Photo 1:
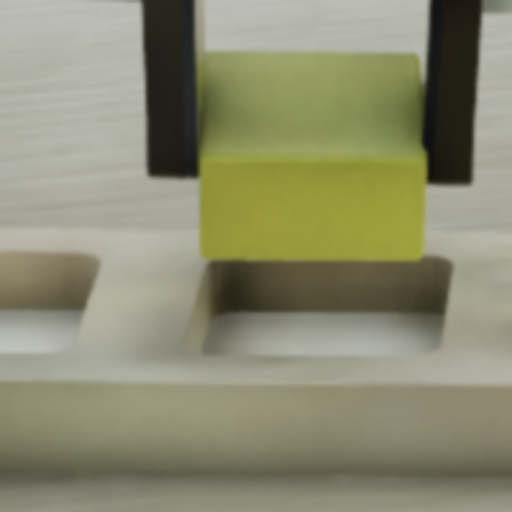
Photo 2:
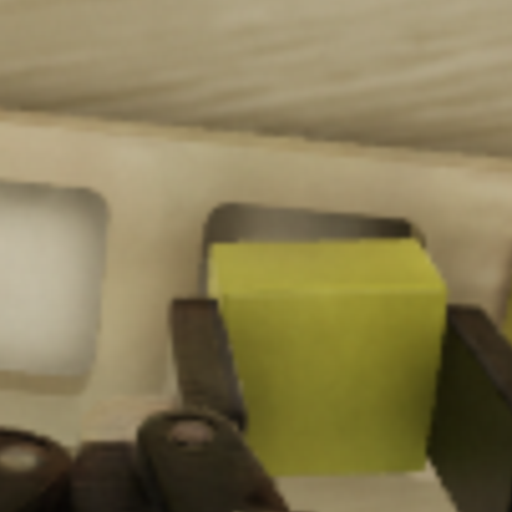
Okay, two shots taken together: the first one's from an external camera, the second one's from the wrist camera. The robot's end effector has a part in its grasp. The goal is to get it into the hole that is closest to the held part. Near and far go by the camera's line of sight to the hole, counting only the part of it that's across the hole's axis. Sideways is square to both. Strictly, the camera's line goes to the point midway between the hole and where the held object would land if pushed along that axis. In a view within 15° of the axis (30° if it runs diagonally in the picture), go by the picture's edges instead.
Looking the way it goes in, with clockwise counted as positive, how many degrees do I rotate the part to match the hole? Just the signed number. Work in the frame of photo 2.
+6
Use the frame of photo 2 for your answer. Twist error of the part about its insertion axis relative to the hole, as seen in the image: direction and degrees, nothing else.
counterclockwise 6°
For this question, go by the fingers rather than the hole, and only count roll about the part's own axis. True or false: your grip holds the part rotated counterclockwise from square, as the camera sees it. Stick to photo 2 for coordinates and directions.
True
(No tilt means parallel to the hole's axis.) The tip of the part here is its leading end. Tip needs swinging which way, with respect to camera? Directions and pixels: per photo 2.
Away from the camera.
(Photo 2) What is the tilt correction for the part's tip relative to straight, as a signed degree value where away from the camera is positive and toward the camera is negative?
+9°
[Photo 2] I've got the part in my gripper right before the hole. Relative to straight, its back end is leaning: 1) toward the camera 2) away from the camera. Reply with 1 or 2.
2
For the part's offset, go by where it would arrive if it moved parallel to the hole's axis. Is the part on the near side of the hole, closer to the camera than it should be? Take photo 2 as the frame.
Yes
